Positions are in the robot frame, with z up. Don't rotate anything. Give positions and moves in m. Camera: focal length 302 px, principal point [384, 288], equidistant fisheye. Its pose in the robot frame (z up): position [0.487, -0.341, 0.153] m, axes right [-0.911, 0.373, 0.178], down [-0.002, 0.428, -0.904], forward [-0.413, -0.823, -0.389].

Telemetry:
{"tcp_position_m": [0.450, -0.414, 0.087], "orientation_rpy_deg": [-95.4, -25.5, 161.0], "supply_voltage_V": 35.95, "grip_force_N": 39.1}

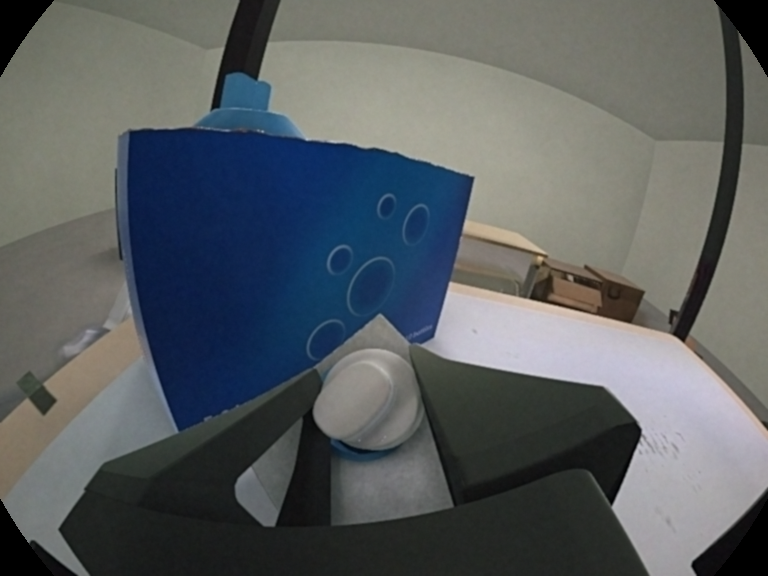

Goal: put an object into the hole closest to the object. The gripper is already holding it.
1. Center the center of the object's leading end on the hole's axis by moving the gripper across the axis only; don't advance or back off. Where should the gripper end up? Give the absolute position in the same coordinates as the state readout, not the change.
[0.456, -0.417, 0.085]
